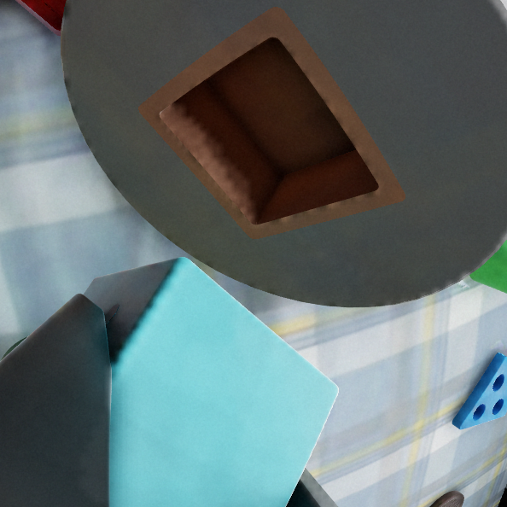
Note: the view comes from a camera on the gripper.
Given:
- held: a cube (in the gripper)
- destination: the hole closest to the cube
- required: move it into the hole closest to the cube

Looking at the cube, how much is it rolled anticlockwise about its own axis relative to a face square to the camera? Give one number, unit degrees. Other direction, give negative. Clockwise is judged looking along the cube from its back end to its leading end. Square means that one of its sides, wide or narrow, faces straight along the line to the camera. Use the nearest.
-29

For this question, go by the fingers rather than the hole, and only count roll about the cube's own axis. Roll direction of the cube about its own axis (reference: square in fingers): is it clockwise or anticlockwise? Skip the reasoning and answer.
Anticlockwise

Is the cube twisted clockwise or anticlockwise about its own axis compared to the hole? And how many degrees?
3 degrees anticlockwise

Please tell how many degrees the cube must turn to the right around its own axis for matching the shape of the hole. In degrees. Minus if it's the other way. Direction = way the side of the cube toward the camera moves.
3

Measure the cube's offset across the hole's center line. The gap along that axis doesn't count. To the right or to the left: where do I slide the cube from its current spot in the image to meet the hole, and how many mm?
To the left, 8 mm

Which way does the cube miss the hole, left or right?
right

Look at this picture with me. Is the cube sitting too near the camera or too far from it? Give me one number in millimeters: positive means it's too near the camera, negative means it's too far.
-4 mm

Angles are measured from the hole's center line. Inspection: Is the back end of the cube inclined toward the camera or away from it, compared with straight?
The back end is inclined 7° away from the camera.

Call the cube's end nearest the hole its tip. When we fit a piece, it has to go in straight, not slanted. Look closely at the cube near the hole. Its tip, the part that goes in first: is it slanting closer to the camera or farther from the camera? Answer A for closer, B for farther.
A

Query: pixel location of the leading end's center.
(208, 328)

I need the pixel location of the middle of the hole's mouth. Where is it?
(262, 146)

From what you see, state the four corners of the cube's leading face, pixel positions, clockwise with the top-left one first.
(95, 274), (185, 250), (344, 387), (220, 369)

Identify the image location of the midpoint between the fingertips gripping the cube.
(149, 387)

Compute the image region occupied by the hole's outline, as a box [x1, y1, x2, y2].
[156, 33, 381, 226]

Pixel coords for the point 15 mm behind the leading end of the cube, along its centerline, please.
(156, 418)

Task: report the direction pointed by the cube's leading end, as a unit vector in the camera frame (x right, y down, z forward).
[0.46, -0.77, 0.44]

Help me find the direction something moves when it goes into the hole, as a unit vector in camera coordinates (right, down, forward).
[0.43, -0.72, 0.54]

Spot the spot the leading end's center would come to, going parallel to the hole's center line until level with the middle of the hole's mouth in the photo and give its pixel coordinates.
(289, 181)

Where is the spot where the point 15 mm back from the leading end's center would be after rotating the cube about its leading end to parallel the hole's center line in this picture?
(157, 417)

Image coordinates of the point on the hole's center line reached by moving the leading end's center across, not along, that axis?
(167, 290)
